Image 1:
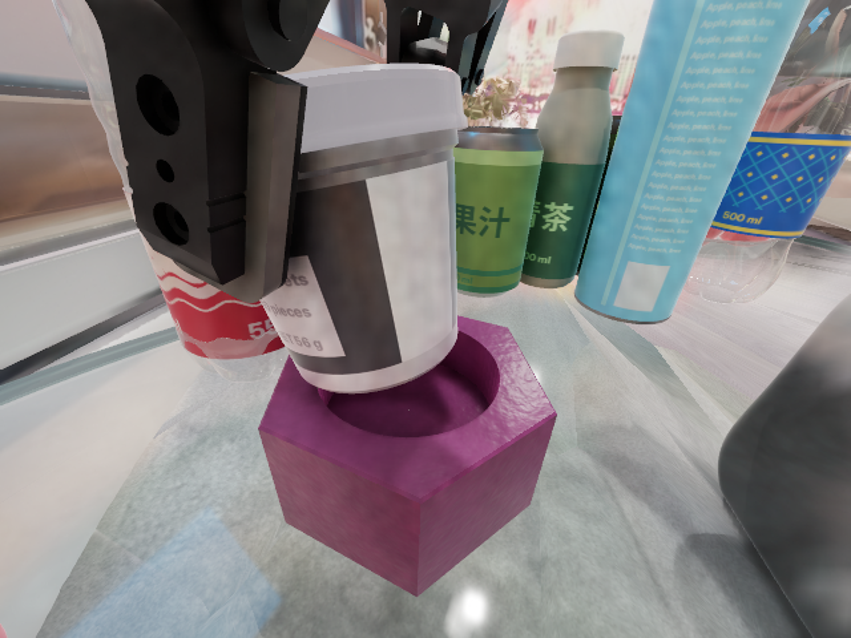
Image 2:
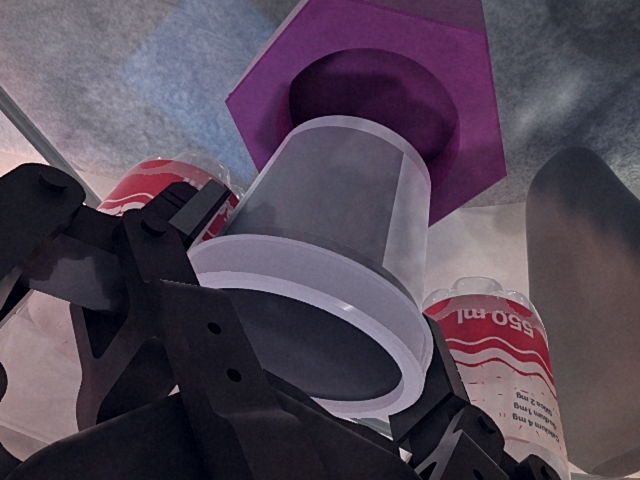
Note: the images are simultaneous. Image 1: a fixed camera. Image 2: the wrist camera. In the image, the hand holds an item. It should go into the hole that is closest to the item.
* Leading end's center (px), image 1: (379, 345)
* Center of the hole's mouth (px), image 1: (409, 366)
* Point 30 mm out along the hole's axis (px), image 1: (410, 286)
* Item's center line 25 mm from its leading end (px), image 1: (361, 273)
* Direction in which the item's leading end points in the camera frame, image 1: [0.16, 0.88, 0.44]
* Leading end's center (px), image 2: (353, 176)
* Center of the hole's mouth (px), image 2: (365, 139)
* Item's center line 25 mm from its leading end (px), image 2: (333, 231)
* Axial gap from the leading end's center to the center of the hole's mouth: 9 mm
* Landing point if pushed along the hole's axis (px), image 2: (356, 162)
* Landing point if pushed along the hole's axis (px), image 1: (380, 366)
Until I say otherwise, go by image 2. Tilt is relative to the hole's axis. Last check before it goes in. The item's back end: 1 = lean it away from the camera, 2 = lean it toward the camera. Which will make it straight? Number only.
2
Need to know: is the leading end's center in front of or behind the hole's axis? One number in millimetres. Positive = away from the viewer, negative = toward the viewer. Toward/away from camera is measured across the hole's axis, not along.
10
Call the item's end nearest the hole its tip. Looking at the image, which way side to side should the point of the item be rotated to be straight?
Left
